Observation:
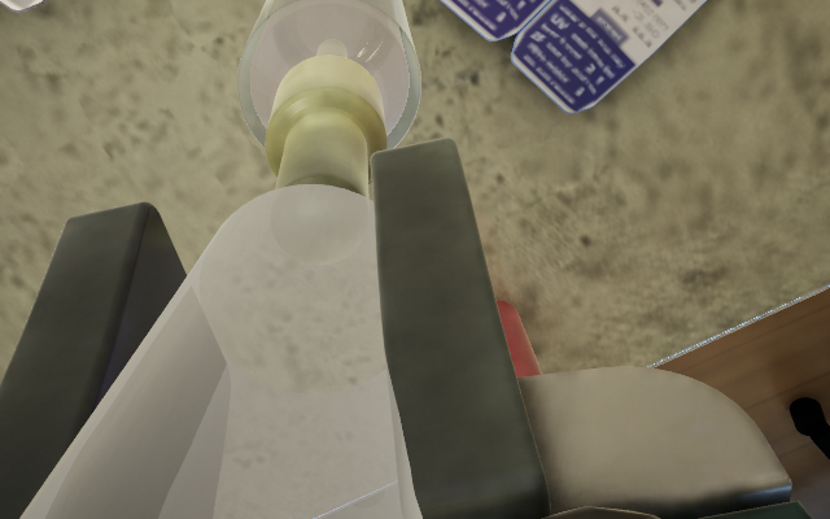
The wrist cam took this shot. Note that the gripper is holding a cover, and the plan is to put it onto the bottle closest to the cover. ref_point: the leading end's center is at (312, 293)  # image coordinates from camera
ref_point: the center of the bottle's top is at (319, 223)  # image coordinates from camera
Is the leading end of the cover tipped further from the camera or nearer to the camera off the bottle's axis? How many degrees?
8 degrees further
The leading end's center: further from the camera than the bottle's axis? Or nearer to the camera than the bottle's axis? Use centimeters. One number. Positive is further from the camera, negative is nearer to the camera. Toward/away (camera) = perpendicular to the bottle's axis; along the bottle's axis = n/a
-0.38
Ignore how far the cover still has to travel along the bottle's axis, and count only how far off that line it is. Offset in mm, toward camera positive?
3.8 mm
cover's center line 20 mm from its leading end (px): (285, 393)
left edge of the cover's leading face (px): (198, 284)
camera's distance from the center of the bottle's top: 10.6 cm
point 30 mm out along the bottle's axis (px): (311, 365)
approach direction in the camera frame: [-0.07, -0.46, 0.89]
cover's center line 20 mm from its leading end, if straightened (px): (304, 426)
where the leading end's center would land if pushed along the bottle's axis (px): (318, 194)
